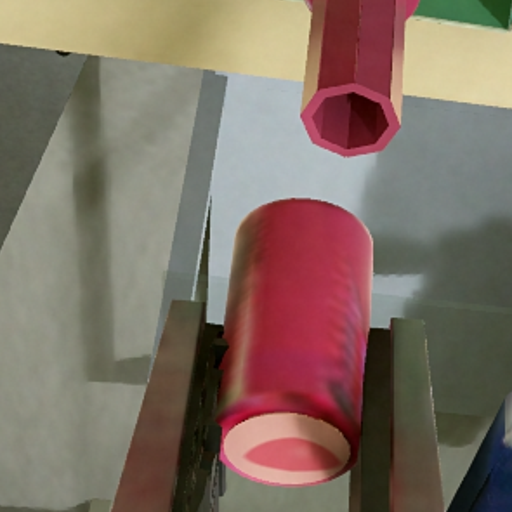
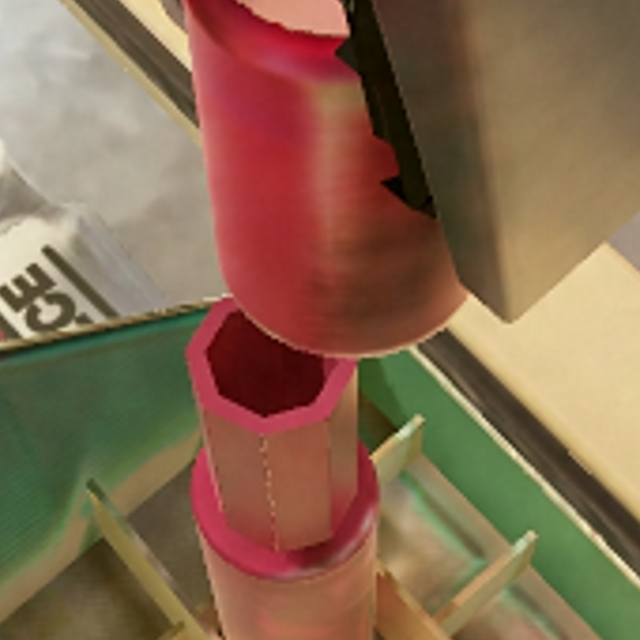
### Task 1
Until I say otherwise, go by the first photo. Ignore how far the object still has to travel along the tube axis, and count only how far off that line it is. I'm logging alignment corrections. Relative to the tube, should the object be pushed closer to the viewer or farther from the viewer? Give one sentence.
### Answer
It should be pushed closer to the viewer.
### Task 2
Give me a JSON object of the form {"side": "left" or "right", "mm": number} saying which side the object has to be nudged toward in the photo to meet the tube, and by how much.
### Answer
{"side": "right", "mm": 4}
